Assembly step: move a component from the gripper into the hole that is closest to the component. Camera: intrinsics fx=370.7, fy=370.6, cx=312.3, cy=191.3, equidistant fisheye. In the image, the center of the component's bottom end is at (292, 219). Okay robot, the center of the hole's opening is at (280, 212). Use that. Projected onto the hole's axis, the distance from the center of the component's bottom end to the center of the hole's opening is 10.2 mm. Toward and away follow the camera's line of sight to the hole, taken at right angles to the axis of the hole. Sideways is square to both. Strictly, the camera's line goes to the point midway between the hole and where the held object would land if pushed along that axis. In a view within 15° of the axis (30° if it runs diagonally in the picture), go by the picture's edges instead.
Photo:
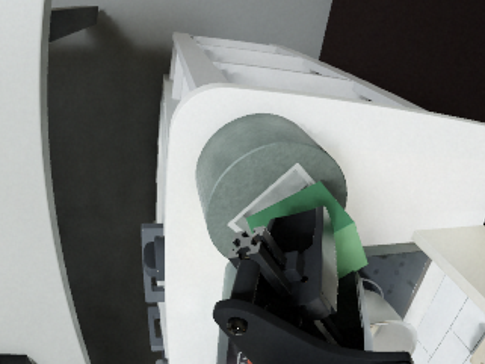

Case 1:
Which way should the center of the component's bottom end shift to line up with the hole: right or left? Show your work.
Leading end at (292, 219), hole at (280, 212)
Gap along the axis ≈ 10.2 mm
Pushed straight in, it lands at (285, 208)
Its miss has a component of 6.1 px right
Scale that way ≈ 1.99 px/mm
Offset = 6.1 / 1.99 = 3.1 mm
Answer: left
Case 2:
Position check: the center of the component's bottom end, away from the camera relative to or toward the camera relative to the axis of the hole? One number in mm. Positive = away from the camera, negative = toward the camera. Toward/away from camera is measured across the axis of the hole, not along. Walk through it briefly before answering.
Leading end at (292, 219), hole at (280, 212)
Gap along the axis ≈ 10.2 mm
Pushed straight in, it lands at (285, 208)
Its miss has a component of 0.4 px toward the camera
Scale that way ≈ 1.59 px/mm
Offset = 0.4 / 1.59 = 0.3 mm
Answer: -0.3
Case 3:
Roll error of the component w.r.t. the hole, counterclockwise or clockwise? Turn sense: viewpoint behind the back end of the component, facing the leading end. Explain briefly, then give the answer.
Across its leading end, its midline runs from (256, 237) to (327, 201)
Matched to the hole, that would run from (262, 244) to (323, 193)
So it's rolled about 17° clockwise
Answer: clockwise
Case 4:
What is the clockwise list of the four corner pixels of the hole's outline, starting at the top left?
(233, 223), (295, 169), (324, 201), (267, 250)
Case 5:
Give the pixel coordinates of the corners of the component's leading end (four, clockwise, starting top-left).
(245, 218), (320, 180), (334, 220), (266, 255)
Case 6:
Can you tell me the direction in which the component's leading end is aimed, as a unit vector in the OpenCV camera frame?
[-0.36, -0.46, 0.81]
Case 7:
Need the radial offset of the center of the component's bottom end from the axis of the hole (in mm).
3.1 mm
